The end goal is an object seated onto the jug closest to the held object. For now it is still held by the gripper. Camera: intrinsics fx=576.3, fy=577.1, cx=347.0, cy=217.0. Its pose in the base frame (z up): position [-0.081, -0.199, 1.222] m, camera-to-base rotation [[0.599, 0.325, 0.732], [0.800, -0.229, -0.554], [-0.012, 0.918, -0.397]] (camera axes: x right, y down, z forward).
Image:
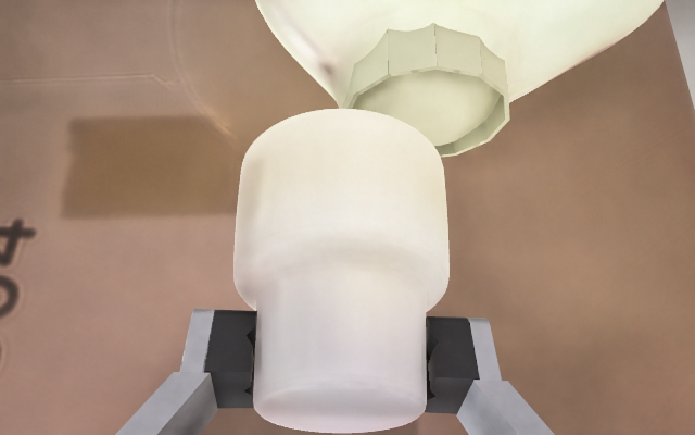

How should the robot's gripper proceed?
Tilt the object's tail end 10.7 degrees away from the camera, pivoting on its leading end. Shift the object 25.2 mm right and 5.1 mm away from the camera. Then push it straight on.
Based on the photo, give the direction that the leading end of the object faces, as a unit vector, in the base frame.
[0.15, -0.12, -0.98]
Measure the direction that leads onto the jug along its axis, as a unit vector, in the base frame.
[0.00, 0.00, -1.00]
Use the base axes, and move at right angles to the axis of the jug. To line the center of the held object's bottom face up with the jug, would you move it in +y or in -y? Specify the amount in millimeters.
18.4 mm +y
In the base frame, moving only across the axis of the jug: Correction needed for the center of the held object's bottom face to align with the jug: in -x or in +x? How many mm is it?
17.9 mm +x
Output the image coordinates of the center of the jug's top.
[426, 119]
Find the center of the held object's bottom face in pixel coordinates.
[342, 177]
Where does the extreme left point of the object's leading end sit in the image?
[244, 180]
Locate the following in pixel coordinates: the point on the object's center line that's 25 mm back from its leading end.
[341, 251]
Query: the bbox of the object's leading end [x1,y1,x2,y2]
[242, 106, 443, 230]
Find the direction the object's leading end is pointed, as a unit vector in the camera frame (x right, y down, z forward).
[0.01, -0.83, 0.56]
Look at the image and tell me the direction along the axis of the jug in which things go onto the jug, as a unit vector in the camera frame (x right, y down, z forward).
[0.01, -0.92, 0.40]
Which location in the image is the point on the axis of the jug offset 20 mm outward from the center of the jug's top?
[428, 176]
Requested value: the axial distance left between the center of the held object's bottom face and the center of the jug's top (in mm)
22.2
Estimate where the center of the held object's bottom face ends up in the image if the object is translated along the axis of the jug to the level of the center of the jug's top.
[343, 112]
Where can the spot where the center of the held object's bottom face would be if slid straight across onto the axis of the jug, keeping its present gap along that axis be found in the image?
[429, 183]
